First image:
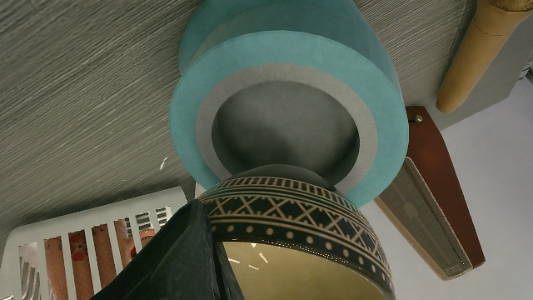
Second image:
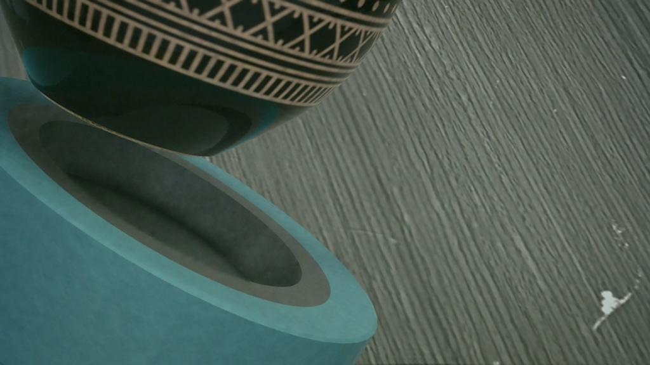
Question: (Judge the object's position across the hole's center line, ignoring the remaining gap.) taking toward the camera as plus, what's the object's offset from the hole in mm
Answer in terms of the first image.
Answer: -22.6 mm
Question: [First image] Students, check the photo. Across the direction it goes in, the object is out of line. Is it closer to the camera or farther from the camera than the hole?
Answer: Farther
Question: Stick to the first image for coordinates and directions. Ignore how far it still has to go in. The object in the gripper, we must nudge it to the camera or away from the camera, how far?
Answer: To the camera, 22.6 mm.
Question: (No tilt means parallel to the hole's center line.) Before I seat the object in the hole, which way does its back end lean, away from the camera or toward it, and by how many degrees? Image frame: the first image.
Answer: Away from the camera, by 8.1 degrees.
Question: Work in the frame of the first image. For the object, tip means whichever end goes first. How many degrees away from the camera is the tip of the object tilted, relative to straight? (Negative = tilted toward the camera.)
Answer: -8.1°
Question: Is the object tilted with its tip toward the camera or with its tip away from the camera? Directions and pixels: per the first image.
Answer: It's tilted 8.1° with its tip toward the camera.
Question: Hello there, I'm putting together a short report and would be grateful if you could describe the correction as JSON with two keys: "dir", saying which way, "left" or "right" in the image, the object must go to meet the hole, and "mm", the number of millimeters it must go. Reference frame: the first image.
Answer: {"dir": "left", "mm": 6.2}
